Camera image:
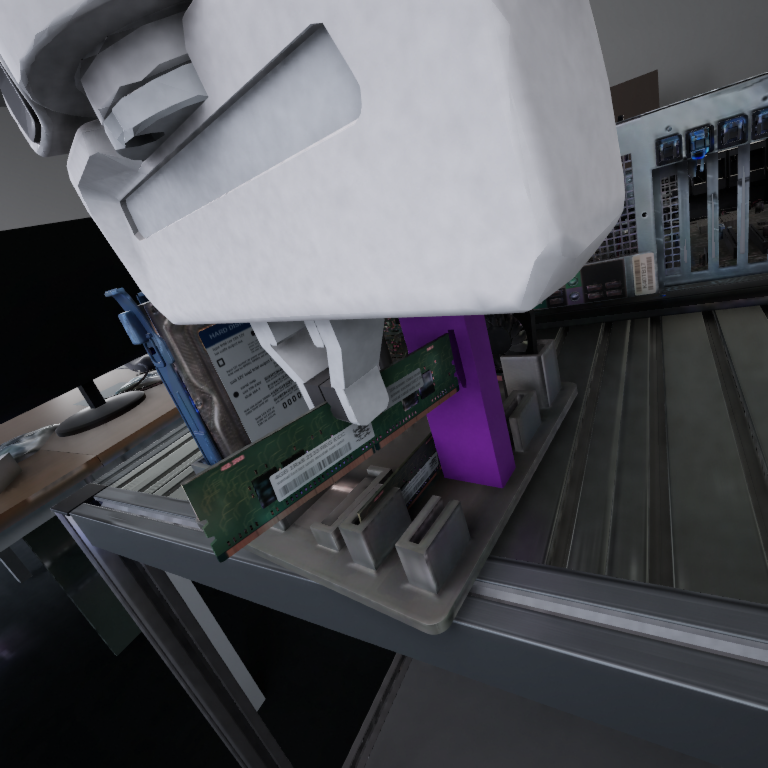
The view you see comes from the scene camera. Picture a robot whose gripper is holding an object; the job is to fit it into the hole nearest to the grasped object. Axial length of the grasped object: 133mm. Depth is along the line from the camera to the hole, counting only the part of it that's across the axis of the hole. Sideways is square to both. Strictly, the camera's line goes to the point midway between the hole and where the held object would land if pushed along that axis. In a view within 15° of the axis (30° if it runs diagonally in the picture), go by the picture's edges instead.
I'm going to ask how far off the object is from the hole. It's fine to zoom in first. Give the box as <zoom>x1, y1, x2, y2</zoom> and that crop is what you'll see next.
<zoom>300, 320, 520, 540</zoom>
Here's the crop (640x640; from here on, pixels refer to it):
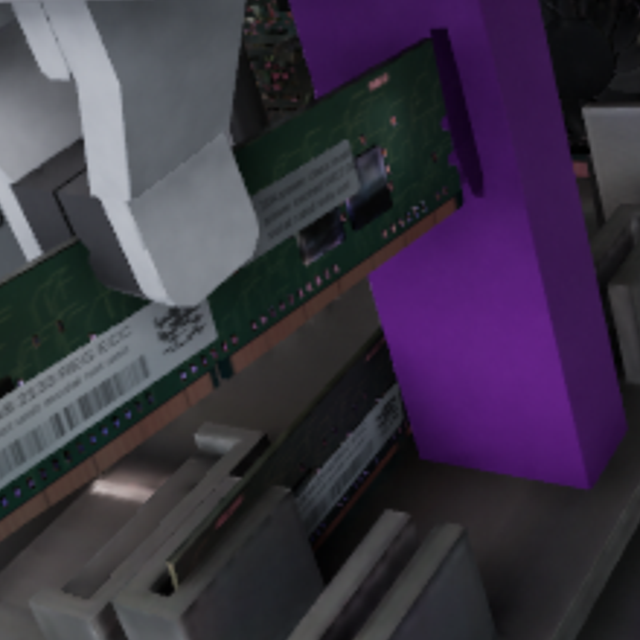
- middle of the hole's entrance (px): [457, 114]
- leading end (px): [445, 122]
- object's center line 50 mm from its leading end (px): [246, 251]
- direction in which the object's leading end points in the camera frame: [0.68, -0.41, 0.60]
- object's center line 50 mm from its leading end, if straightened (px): [285, 272]
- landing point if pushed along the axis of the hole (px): [456, 112]
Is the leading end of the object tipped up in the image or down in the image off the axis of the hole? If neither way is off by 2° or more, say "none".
down
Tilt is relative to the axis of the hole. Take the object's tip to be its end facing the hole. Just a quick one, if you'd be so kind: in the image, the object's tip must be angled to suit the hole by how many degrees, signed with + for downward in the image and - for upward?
-7°
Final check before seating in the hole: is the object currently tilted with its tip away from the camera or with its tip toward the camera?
It is tilted with its tip 5° toward the camera.
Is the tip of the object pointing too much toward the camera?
Yes
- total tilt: 8°
